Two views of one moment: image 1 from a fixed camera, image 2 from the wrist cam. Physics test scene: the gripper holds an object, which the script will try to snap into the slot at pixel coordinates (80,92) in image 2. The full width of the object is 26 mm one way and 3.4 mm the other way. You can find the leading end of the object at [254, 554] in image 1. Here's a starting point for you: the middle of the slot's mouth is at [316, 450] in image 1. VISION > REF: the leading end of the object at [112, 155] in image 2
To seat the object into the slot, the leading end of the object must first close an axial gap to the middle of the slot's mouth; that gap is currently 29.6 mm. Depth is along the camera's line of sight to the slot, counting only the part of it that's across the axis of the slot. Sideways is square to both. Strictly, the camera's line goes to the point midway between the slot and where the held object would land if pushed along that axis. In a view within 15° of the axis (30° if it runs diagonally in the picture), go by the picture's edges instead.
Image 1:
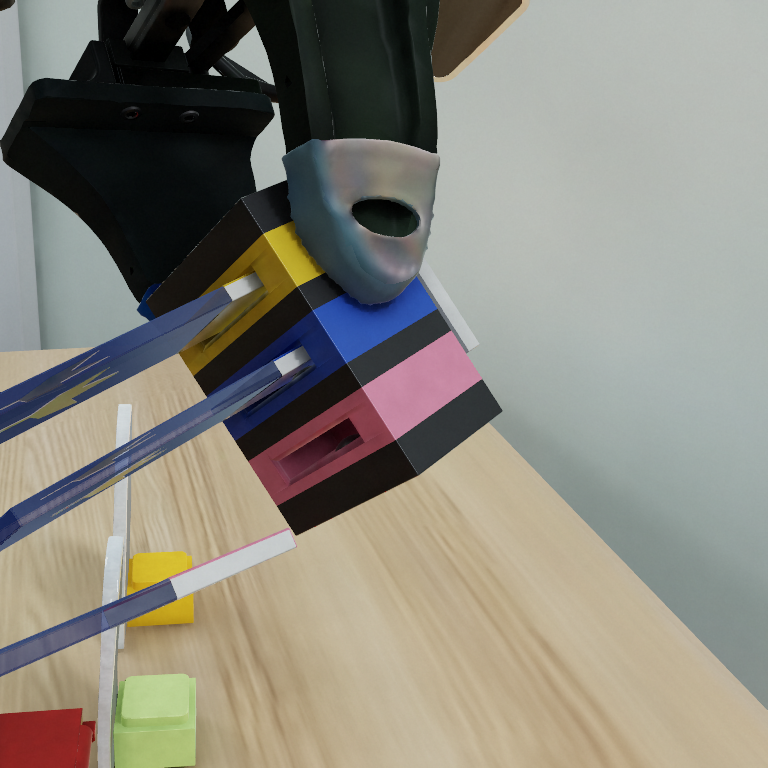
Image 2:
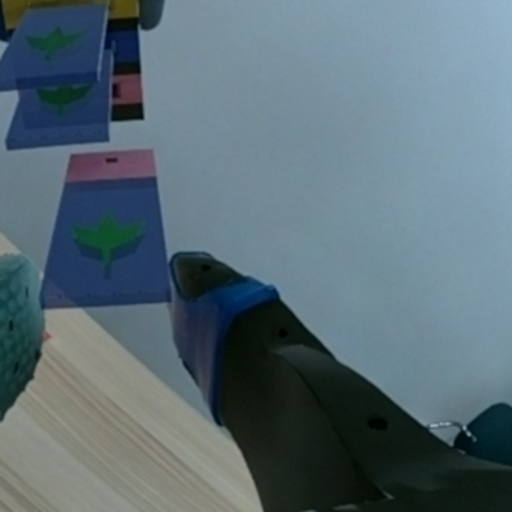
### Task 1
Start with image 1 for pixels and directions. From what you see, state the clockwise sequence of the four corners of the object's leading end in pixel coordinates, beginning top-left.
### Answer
[215, 562], [290, 526], [298, 546], [223, 580]
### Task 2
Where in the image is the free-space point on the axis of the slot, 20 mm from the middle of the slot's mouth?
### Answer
[239, 501]
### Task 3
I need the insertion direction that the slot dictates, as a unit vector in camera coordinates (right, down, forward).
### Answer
[0.64, -0.41, 0.65]
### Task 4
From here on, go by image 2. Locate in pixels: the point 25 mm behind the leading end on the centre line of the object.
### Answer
[110, 189]
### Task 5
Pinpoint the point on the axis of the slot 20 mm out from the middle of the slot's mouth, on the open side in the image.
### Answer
[75, 120]
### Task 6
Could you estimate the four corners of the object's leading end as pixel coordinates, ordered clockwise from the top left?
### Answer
[70, 153], [153, 148], [154, 158], [71, 163]
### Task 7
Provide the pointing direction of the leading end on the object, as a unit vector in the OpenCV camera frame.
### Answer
[-0.07, -0.49, 0.87]
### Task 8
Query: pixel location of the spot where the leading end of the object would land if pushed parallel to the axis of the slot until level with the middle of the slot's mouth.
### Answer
[114, 111]
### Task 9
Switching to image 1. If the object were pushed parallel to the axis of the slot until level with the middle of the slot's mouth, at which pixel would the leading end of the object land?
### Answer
[371, 470]
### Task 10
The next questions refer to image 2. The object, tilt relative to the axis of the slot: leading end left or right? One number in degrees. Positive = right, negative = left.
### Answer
1
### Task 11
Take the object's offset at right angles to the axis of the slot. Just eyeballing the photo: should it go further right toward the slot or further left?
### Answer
It should go further left.
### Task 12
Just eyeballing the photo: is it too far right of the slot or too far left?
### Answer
It's too far right.
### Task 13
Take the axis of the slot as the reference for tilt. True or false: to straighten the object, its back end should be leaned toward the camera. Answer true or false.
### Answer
false
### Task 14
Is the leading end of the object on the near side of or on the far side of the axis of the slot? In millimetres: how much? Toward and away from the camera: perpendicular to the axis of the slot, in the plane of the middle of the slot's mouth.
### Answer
Far side, 6 mm
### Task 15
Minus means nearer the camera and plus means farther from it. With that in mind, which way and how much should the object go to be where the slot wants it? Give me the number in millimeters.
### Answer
-6 mm
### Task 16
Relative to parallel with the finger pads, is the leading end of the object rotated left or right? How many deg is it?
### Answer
Left, 1°
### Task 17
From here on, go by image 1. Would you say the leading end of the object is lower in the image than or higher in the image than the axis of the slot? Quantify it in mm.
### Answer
Lower, 9 mm
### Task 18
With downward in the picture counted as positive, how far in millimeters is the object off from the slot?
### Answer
+9 mm
